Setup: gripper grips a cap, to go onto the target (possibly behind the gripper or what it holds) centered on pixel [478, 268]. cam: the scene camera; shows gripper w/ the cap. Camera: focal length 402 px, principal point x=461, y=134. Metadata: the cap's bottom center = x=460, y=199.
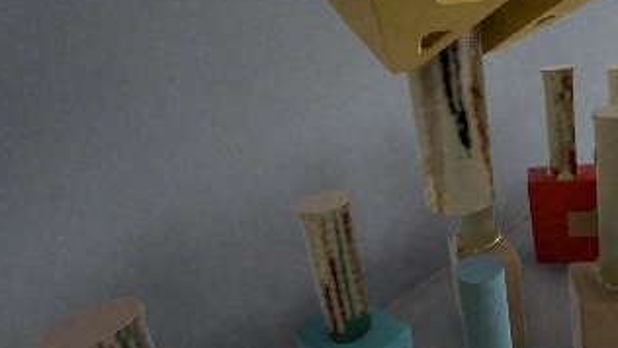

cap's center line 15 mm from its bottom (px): x=450, y=120
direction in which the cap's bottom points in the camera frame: [0.11, 0.95, 0.28]
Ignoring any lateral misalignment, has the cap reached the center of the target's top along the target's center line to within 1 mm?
no
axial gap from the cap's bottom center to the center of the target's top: 15 mm
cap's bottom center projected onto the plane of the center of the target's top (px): x=469, y=268
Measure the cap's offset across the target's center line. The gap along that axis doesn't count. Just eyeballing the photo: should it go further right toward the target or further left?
It should go further right.
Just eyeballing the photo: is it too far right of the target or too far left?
It's too far left.
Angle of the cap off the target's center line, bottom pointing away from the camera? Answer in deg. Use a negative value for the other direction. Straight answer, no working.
1.0
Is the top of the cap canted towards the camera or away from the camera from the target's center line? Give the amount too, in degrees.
towards, 1.0 deg
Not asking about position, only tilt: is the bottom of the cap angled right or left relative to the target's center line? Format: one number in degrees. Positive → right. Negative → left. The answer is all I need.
-0.7
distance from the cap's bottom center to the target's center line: 2 mm
